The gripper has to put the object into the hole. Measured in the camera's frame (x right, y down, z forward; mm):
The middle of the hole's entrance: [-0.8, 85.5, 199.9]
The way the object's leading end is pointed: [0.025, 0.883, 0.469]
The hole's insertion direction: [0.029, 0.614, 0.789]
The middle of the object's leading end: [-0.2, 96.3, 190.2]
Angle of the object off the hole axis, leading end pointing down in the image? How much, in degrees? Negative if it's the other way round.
24
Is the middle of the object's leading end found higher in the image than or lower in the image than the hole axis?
lower
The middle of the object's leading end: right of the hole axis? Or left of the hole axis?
right
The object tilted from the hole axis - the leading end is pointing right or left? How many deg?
0°
